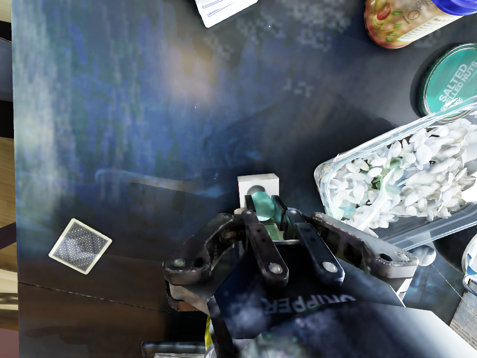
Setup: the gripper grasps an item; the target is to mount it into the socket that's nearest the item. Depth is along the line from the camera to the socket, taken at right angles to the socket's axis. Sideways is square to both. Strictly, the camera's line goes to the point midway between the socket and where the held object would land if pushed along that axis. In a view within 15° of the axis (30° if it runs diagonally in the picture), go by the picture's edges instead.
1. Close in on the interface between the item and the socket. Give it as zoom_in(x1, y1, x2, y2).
zoom_in(200, 150, 300, 250)
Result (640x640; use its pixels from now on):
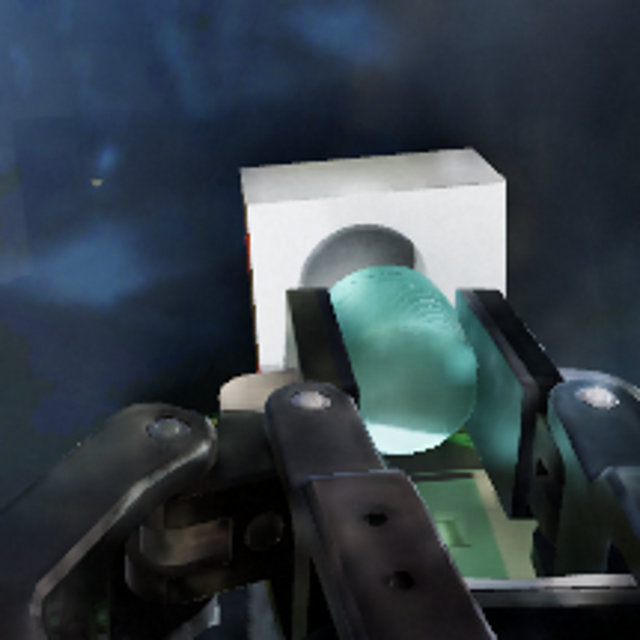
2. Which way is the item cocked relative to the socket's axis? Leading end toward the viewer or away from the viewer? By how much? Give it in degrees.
Toward, 5 degrees
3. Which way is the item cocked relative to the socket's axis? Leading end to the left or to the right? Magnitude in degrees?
Right, 2 degrees
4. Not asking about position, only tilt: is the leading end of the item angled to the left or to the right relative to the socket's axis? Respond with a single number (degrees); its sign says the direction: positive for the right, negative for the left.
2
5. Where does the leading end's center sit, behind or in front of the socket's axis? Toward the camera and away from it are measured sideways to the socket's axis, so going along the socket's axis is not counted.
In front
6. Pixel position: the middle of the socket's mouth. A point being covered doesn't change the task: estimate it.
[363, 285]
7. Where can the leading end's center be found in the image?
[382, 326]
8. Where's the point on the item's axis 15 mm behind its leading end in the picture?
[397, 372]
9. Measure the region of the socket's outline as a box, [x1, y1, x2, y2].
[298, 223, 428, 345]
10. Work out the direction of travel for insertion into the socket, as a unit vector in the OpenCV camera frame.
[-0.04, -0.29, 0.96]
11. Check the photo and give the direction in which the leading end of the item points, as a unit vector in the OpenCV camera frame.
[-0.04, -0.37, 0.93]
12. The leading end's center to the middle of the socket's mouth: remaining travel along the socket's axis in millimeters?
23 mm
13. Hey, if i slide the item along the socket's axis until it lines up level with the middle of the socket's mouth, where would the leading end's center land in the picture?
[362, 278]
